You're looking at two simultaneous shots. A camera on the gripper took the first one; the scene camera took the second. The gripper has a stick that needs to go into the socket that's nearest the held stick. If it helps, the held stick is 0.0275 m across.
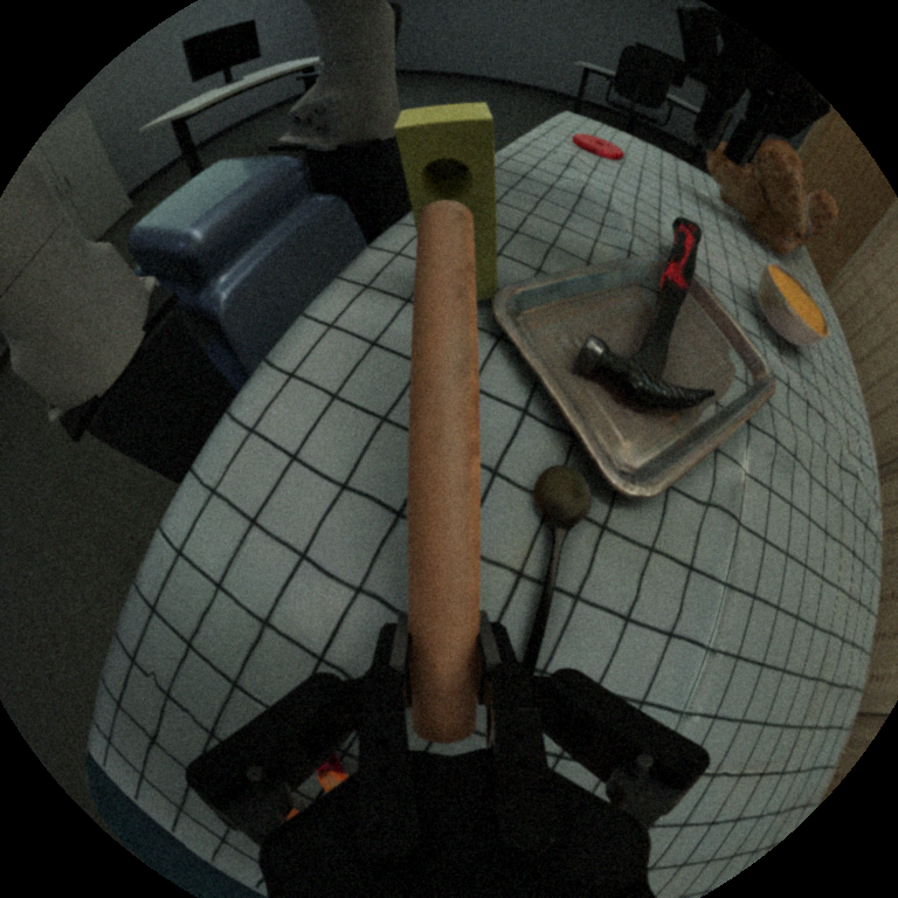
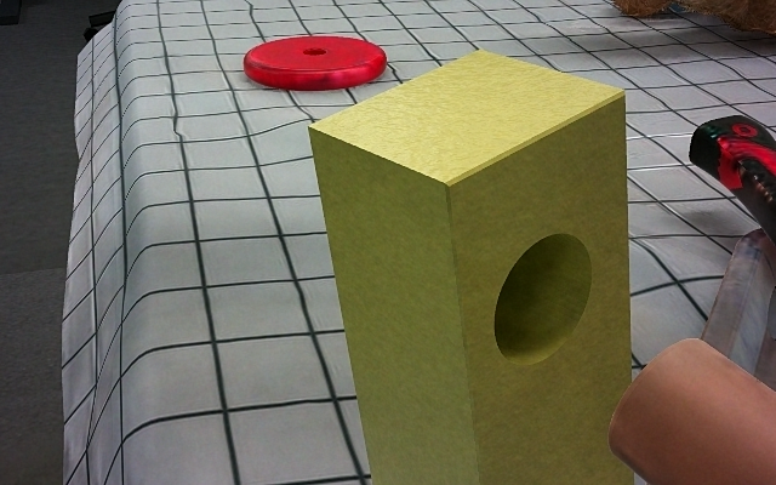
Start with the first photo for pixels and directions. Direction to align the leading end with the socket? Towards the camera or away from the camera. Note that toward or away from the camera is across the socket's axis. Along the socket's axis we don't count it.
Towards
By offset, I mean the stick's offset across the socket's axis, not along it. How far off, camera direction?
9.0 mm too far from the camera.
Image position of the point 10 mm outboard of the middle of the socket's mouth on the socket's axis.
(446, 187)
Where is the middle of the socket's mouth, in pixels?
(446, 180)
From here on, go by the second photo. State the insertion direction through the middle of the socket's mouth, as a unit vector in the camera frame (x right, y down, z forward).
[-0.63, -0.32, 0.71]
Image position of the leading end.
(654, 395)
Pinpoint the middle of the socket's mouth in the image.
(544, 300)
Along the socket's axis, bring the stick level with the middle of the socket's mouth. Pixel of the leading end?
(543, 337)
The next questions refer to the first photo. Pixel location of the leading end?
(445, 217)
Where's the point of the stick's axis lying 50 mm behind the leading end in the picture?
(445, 294)
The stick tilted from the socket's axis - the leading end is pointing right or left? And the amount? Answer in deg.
0°
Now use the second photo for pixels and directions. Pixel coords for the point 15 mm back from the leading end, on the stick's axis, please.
(717, 443)
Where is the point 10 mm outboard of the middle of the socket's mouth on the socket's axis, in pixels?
(581, 317)
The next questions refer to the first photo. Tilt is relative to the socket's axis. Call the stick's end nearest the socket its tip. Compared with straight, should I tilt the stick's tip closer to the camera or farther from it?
Farther from the camera.
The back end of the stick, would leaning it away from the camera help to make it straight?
No
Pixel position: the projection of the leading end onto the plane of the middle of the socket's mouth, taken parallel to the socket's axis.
(446, 193)
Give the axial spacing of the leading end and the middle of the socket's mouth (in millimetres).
28.9 mm
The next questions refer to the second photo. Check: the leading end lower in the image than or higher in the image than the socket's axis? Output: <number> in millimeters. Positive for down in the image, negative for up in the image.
+7.1
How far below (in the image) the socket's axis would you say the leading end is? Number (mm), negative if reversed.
+7.1
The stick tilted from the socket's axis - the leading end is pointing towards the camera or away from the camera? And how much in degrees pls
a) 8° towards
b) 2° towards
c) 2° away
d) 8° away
a
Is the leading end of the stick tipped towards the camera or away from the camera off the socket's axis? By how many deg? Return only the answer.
Towards, 8°
